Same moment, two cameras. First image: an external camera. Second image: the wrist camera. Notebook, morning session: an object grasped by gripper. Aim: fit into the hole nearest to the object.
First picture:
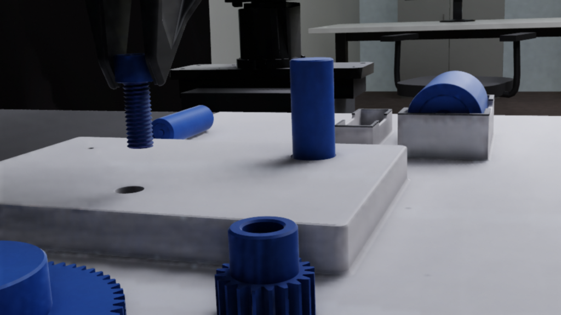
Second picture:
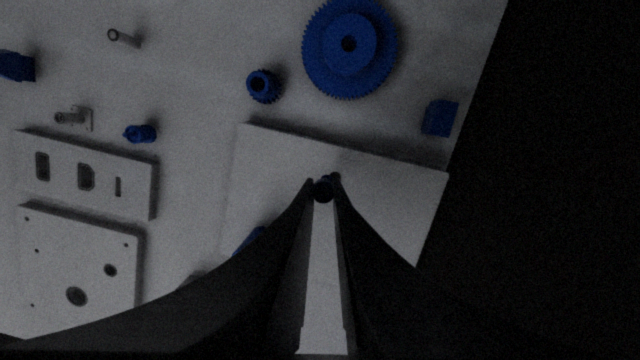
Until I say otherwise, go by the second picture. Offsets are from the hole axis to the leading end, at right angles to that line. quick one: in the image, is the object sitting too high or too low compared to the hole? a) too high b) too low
a
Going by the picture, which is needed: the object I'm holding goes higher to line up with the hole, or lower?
lower
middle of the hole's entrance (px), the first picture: [129, 189]
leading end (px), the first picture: [140, 146]
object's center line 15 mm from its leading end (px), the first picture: [137, 98]
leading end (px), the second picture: [326, 180]
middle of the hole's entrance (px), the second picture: [334, 178]
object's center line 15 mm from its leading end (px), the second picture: [324, 186]
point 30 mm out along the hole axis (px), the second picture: [333, 189]
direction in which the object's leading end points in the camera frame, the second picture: [0.09, -0.23, 0.97]
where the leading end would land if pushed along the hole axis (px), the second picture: [327, 176]
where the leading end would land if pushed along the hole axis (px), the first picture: [144, 190]
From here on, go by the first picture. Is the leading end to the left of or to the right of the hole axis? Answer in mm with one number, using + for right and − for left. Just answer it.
4.5
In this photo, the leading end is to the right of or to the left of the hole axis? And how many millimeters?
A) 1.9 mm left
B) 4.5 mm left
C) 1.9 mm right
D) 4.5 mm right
D
